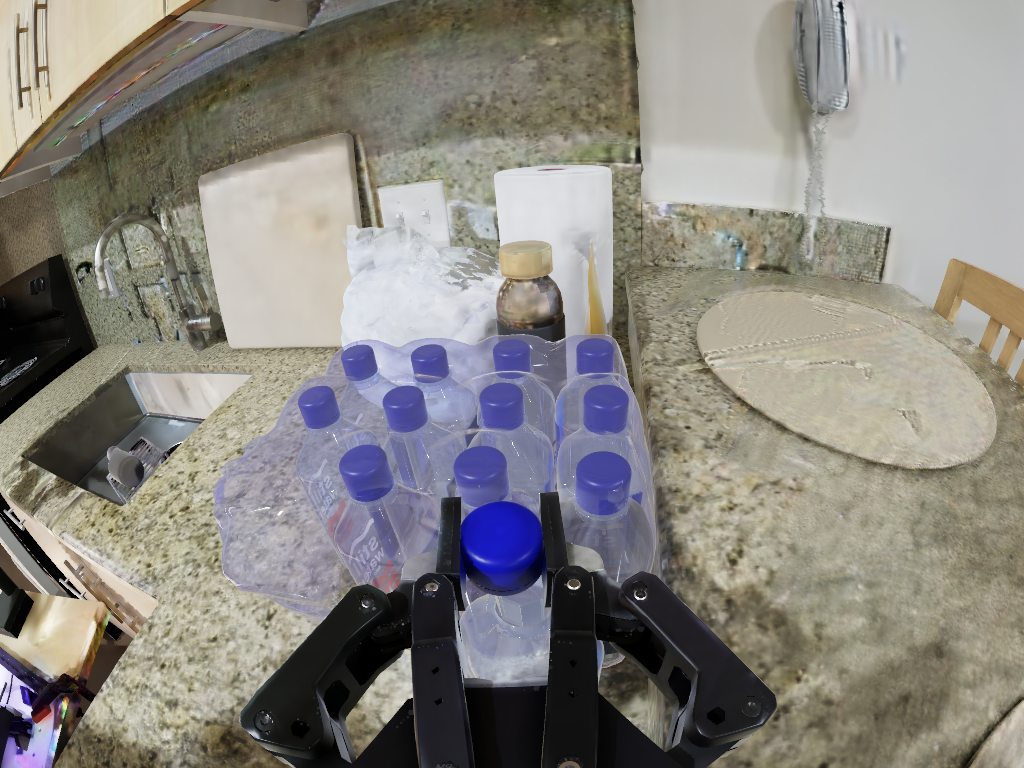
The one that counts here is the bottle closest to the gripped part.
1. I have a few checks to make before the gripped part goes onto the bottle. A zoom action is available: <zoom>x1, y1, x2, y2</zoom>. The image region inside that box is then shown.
<zoom>440, 480, 580, 620</zoom>
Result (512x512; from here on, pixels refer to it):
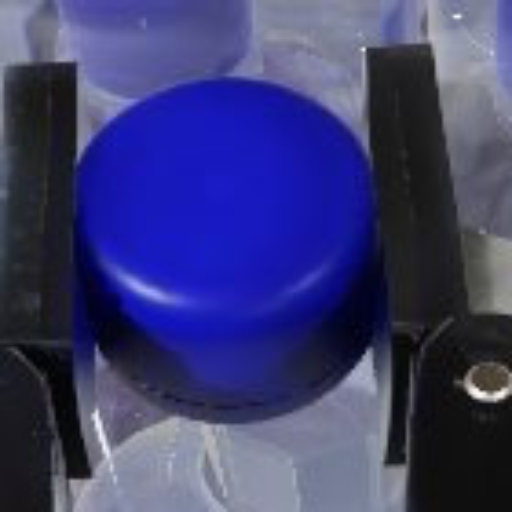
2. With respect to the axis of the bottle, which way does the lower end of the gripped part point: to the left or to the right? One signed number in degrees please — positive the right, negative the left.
-1
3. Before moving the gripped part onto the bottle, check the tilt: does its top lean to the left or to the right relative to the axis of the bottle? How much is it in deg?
Right, 1 degree
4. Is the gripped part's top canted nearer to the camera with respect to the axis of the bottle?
Yes
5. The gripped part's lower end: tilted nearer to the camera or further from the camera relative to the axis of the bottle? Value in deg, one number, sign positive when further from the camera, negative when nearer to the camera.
6
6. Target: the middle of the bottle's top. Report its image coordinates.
(301, 371)
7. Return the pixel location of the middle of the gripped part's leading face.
(235, 298)
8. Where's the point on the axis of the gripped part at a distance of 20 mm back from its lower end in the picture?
(218, 187)
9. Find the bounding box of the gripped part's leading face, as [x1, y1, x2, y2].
[89, 180, 380, 425]
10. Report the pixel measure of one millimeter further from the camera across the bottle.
7.6
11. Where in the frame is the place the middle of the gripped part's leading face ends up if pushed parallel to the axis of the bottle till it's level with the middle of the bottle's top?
(248, 380)
